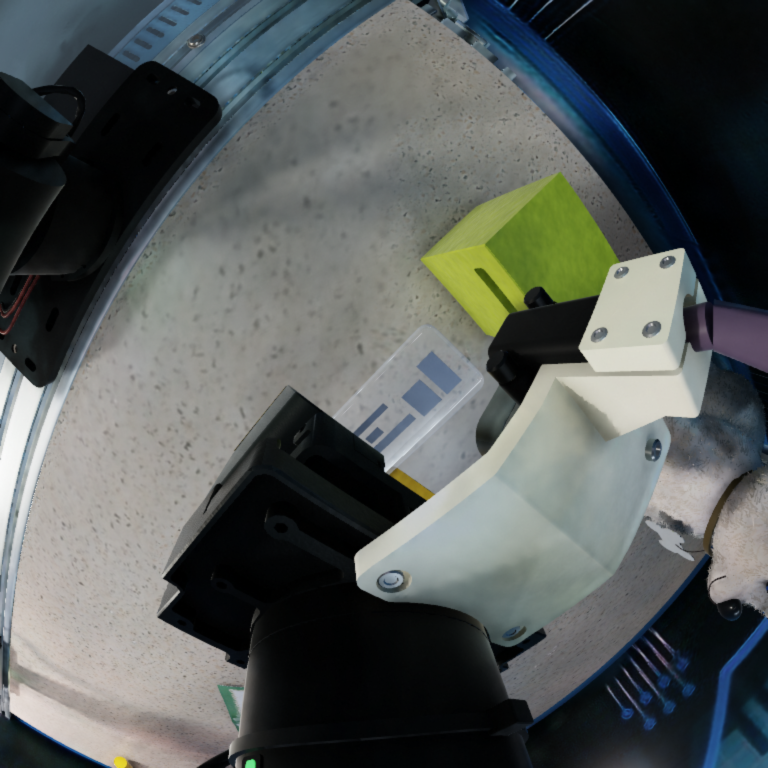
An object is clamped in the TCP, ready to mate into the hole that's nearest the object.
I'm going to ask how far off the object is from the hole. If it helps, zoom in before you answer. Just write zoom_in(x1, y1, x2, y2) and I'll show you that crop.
zoom_in(310, 180, 580, 450)
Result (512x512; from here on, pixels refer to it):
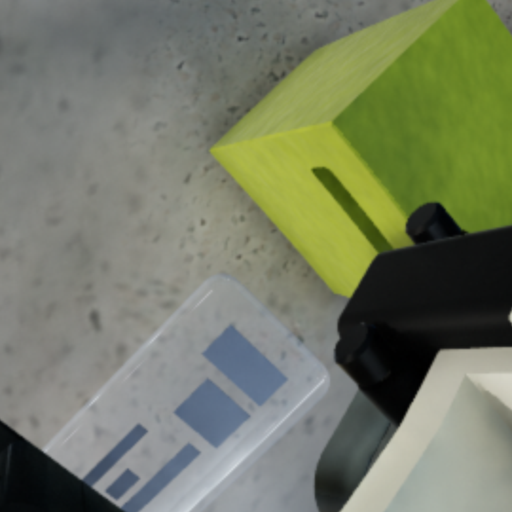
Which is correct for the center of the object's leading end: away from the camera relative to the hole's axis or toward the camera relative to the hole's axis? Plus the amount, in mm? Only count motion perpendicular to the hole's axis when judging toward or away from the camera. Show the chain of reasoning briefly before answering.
Leading end at (282, 323), hole at (372, 234)
Gap along the axis ≈ 30.6 mm
Pushed straight in, it lands at (376, 226)
Its miss has a component of 8.3 px toward the camera
Scale that way ≈ 1.42 px/mm
Offset = 8.3 / 1.42 = 5.8 mm
Final answer: Toward, 5.8 mm
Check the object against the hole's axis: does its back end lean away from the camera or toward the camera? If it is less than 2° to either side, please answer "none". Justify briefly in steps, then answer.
If it were straight, the object would be seen about 81° from end-on
It's seen about 92° from end-on
Its back end leans 92 - 81 = 11° away from the camera, so its leading end points toward the camera
Final answer: Away
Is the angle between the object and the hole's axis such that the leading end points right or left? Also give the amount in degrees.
0°
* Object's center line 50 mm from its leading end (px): (124, 480)
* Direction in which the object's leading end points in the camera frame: [0.68, -0.70, -0.23]
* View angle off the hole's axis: 71°
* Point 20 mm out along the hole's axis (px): (314, 294)
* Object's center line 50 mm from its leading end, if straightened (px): (118, 488)
